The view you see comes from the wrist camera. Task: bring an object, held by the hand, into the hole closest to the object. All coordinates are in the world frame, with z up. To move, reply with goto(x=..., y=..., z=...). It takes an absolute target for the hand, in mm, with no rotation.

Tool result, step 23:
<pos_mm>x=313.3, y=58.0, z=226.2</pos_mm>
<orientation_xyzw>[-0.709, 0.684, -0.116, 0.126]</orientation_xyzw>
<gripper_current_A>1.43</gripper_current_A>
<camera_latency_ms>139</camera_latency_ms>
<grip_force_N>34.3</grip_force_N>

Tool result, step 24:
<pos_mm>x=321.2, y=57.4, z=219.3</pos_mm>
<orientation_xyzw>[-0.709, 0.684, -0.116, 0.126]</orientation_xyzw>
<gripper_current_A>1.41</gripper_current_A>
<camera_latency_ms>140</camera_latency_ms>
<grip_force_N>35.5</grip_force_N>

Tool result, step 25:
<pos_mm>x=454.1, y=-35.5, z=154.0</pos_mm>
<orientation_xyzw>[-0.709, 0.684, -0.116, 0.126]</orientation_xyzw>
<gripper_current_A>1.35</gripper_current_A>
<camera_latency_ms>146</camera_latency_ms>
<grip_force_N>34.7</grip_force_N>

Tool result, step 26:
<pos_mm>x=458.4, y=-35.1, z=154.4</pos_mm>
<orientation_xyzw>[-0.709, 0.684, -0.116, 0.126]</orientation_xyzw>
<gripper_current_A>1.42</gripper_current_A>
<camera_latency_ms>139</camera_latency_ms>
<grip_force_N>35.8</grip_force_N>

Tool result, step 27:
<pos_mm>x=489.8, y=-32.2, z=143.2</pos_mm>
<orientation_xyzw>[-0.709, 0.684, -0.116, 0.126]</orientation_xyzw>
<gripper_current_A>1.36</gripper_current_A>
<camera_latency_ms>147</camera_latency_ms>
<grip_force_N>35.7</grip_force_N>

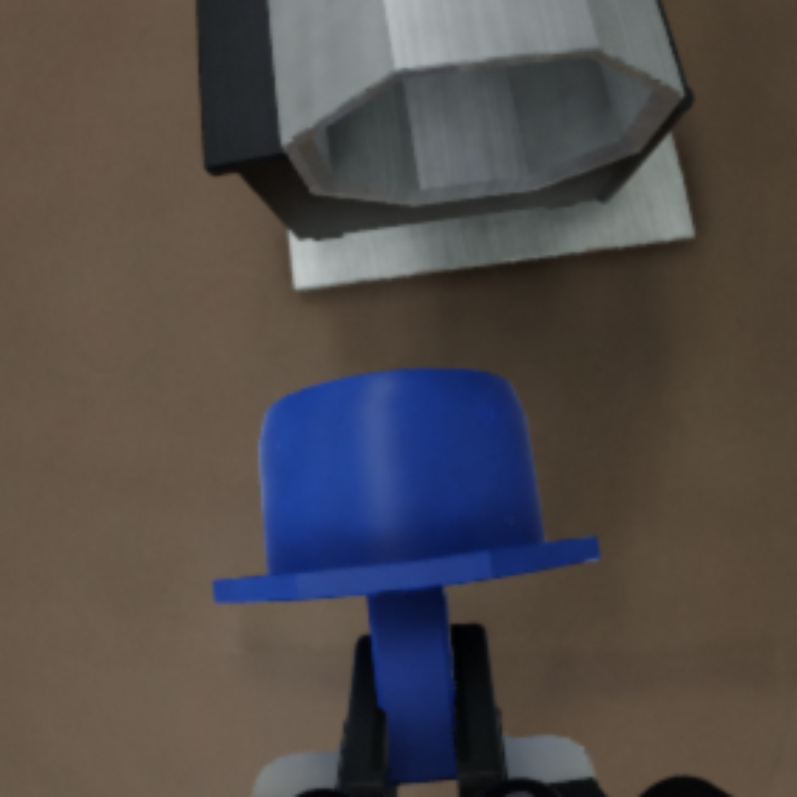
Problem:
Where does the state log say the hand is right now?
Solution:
x=489.8, y=-32.2, z=143.2
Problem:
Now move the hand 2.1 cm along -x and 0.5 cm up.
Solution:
goto(x=468.8, y=-32.2, z=148.2)
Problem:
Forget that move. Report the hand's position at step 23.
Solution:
x=313.3, y=58.0, z=226.2
